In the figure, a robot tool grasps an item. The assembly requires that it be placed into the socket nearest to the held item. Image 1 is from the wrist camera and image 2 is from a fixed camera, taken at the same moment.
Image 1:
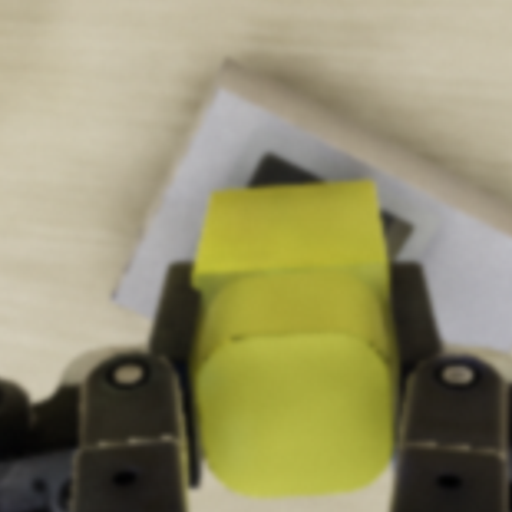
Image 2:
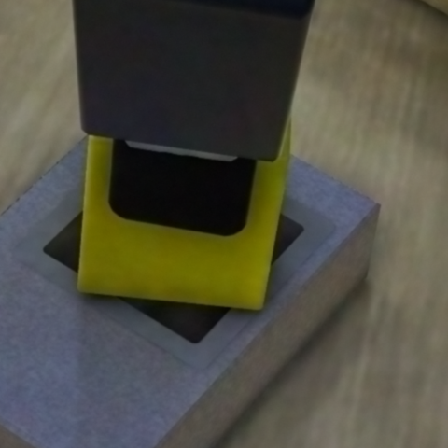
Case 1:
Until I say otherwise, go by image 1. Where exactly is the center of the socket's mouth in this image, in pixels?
(301,257)

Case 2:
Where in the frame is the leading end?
(298,260)

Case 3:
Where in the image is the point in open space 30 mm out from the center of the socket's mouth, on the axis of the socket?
(301,331)

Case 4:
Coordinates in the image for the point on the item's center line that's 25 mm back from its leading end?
(297,318)

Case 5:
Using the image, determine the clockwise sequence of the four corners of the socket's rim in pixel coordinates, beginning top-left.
(266,150), (416,226), (334,355), (191,288)

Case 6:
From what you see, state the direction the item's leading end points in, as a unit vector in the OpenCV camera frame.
[0.01, -0.44, 0.90]

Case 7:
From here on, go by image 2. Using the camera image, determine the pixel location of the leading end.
(176,230)

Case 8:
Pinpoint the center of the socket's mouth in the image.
(174,239)

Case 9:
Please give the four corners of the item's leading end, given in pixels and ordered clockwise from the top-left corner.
(94,154), (269,172), (262,310), (76,291)

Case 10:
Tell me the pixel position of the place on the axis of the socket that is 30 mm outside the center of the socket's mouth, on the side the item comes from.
(184,118)

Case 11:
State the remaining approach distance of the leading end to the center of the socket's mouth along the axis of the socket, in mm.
1 mm

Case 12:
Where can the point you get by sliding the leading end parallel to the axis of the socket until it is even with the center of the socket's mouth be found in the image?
(175,235)

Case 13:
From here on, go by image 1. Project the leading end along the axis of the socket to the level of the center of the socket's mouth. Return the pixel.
(298,257)

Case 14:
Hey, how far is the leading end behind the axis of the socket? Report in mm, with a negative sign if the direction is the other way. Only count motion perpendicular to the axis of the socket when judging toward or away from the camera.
0

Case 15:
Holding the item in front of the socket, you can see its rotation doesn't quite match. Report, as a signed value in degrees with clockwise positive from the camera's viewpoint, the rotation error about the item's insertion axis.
-32 degrees

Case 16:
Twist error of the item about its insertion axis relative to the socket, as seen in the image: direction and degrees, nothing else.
counterclockwise 32°

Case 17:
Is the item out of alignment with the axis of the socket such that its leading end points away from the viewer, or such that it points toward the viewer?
Away

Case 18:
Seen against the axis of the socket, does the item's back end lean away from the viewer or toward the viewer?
Toward

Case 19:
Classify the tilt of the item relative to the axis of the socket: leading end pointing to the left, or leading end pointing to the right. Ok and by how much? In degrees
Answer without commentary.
0 degrees

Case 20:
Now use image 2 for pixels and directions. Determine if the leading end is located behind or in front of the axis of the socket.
Behind
